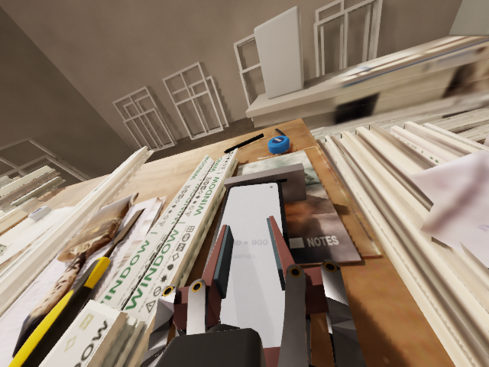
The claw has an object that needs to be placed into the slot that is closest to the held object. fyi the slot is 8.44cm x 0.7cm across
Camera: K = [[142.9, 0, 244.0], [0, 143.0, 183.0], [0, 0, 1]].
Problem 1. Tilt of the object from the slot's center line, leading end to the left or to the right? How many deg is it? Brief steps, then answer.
Leading end at (253, 183)
50 mm back along its center line: (251, 207)
If it were straight, that would be at (252, 208)
The difference has a component of 0.5 px to the left
At about 0.76 px/mm, that's 0.5 / 0.76 = 0.7 mm
Its back end leans asin(0.7 / 50) = 1° that way, so its leading end points to the right
Answer: right, 1 degree
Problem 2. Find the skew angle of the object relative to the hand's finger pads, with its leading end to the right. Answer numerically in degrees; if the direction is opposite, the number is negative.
+9
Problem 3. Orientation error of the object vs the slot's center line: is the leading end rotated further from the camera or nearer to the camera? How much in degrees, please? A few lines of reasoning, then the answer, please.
If it were straight, the object would be seen about 42° from end-on
It's seen about 40° from end-on
Its back end leans 42 - 40 = 2° nearer to the camera, so its leading end points further from the camera
Answer: further, 2 degrees
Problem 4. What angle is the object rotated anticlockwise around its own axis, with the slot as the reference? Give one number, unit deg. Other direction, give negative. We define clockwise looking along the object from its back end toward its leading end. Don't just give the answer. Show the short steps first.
Across its leading end, its midline runs from (232, 186) to (276, 181)
Matched to the slot, that would run from (233, 187) to (276, 179)
So it's rolled about 5° clockwise
Answer: -5
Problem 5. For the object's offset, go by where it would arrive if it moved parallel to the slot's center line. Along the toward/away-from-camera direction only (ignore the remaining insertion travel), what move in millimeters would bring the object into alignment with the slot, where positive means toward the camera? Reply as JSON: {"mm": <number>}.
{"mm": -6.2}
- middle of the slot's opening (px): (261, 184)
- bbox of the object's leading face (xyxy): [232, 179, 276, 187]
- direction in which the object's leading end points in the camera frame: [0.11, -0.63, 0.77]
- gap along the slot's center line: 5.7 mm
